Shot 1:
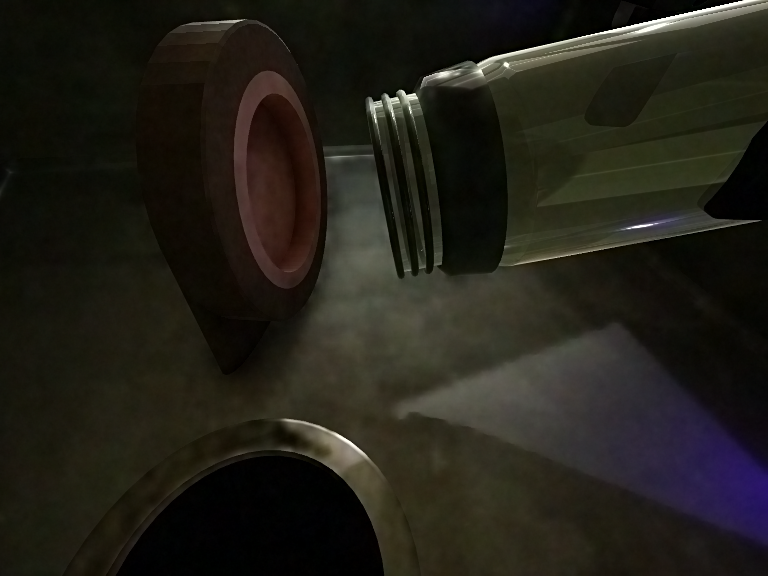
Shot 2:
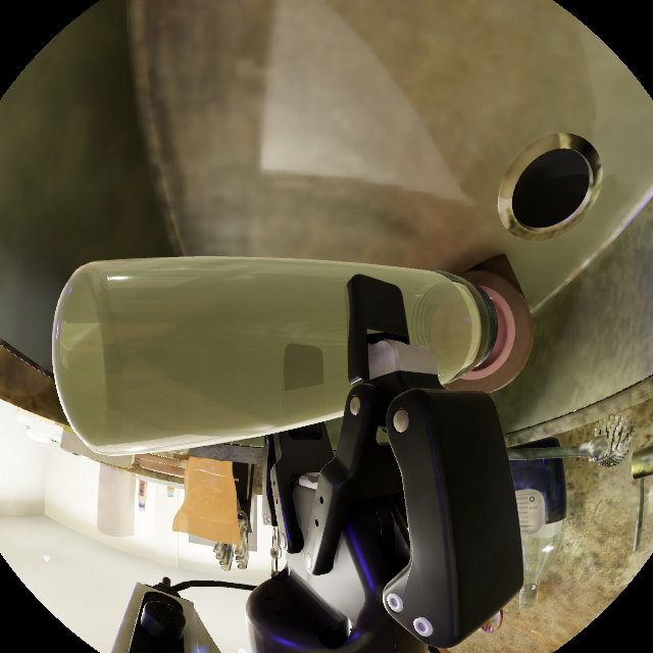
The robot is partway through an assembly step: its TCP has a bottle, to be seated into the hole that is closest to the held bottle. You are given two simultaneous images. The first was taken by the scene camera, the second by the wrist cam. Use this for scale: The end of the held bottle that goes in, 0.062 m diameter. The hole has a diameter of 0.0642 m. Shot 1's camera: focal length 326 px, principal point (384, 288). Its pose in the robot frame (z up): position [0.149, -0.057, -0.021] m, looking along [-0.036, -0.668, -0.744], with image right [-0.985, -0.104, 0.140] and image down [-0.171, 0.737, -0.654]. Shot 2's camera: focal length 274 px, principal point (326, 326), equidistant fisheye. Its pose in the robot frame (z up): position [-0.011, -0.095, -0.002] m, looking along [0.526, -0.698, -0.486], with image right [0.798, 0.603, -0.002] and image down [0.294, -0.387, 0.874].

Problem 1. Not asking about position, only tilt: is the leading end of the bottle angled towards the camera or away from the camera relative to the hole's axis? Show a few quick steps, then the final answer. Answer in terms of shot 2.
Leading end at (458, 324)
50 mm back along its center line: (411, 330)
If it were straight, that would be at (421, 313)
The difference has a component of 6.5 px away from the camera
At about 1.5 px/mm, that's 6.5 / 1.5 = 4.3 mm
Its rear end leans asin(4.3 / 50) = 5° that way, so its leading end points towards the camera
Final answer: Towards
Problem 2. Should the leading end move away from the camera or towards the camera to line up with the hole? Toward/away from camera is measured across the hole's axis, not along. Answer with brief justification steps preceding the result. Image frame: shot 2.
Shot 2: leading end at (458, 324), hole at (470, 331)
Shot 1: leading end at (382, 195), hole at (290, 189)
Let g be the gap along the axis, d the offset away from shot 2's camera, and s the offset downward in shot 2
s ≈ -2.4 mm
In shot 2 it looks 9.0 mm out along the axis: 0.38 g + 0.92 d + 0.01 s = 9.0
In shot 1 it looks 32.0 mm out along the axis: 0.93 g + 0.38 d + 0.04 s = 32.0
Solving: g = 36.7 mm, d = -5.3 mm
Final answer: Away
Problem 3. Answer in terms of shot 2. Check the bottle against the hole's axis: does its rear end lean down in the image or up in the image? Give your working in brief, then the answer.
Leading end at (458, 324)
50 mm back along its center line: (411, 330)
If it were straight, that would be at (421, 313)
The difference has a component of 18.4 px down in the image
At about 1.83 px/mm, that's 18.4 / 1.83 = 10.1 mm
Its rear end leans asin(10.1 / 50) = 12° that way, so its leading end points up in the image
Final answer: Down
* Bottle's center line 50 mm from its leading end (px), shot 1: (522, 167)
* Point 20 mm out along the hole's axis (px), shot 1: (340, 189)
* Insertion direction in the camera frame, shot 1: [-0.99, -0.04, 0.11]
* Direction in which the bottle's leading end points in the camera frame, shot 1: [-0.98, 0.18, 0.06]
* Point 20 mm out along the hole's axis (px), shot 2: (460, 329)
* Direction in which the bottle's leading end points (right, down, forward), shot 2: [0.86, -0.06, 0.50]
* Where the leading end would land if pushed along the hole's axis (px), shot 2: (476, 330)
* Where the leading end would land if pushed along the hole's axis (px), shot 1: (284, 194)
